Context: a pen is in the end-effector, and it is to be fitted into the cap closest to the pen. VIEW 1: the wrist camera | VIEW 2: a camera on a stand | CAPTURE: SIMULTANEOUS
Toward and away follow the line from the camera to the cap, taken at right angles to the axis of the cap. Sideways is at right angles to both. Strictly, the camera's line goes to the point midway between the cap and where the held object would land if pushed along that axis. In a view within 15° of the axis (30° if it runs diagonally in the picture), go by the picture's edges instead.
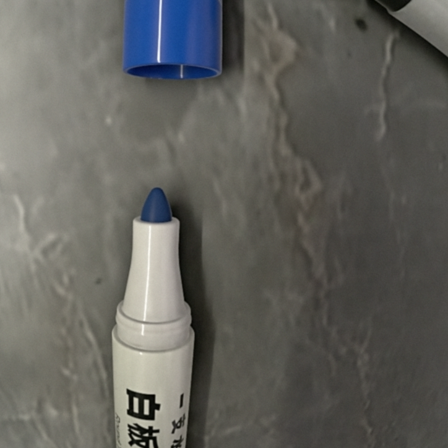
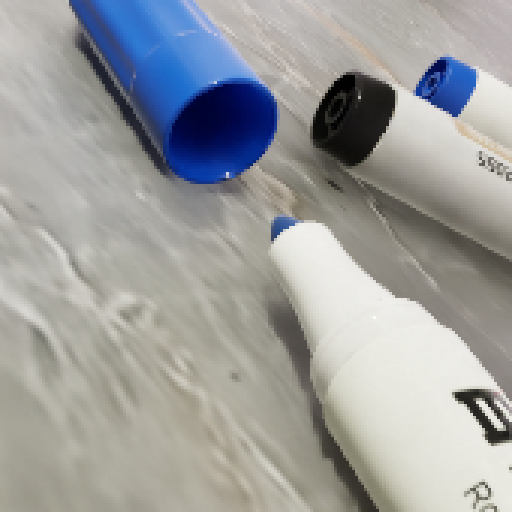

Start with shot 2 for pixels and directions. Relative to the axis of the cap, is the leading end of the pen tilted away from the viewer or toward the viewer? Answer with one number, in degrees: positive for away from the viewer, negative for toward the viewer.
1
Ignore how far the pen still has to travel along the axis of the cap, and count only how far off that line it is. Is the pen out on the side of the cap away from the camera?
No
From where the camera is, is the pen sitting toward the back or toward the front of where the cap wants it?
front
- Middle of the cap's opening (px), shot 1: (171, 72)
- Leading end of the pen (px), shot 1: (157, 187)
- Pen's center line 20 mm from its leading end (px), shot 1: (153, 311)
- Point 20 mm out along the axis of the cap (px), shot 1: (169, 207)
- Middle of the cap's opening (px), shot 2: (222, 132)
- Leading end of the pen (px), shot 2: (277, 219)
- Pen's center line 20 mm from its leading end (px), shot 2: (373, 354)
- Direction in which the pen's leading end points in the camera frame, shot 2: [-0.35, -0.52, 0.78]
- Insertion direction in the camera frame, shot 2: [-0.37, -0.52, 0.77]
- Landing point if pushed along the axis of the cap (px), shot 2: (210, 127)
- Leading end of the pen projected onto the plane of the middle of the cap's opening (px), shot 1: (159, 72)
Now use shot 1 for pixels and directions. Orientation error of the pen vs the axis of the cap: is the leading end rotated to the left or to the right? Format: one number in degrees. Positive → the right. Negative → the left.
1
